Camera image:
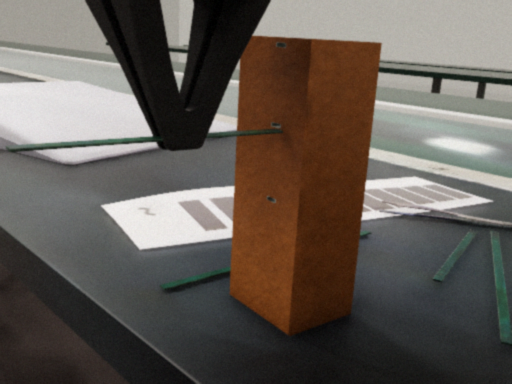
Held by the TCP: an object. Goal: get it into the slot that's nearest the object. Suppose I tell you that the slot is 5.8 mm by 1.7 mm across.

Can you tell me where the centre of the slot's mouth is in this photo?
(276, 125)
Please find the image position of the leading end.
(279, 130)
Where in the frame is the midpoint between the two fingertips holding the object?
(180, 149)
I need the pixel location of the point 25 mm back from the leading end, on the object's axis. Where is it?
(231, 133)
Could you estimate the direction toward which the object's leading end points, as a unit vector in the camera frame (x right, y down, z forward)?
[0.80, -0.12, 0.59]
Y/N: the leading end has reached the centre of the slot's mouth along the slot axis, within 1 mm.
yes
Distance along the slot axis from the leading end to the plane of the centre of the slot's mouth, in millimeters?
1 mm
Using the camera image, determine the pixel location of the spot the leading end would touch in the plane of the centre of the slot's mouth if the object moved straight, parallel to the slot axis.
(280, 130)
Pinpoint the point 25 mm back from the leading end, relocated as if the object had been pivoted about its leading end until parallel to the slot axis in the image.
(231, 134)
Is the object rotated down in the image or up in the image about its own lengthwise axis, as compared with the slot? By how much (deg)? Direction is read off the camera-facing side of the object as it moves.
Unclear from this view: probably between 8° up and 23° down. I'd look again from closer, or from another side.
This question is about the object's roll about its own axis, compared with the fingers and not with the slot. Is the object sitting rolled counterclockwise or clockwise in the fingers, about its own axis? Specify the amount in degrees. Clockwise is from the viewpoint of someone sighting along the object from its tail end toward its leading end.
Hard to tell from this view: somewhere between 12° clockwise and 20° counterclockwise. I'd look again from closer, or from another side.
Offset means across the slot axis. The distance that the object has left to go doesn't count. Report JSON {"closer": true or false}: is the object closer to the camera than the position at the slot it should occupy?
{"closer": true}
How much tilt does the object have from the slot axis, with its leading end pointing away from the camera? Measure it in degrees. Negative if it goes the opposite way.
0
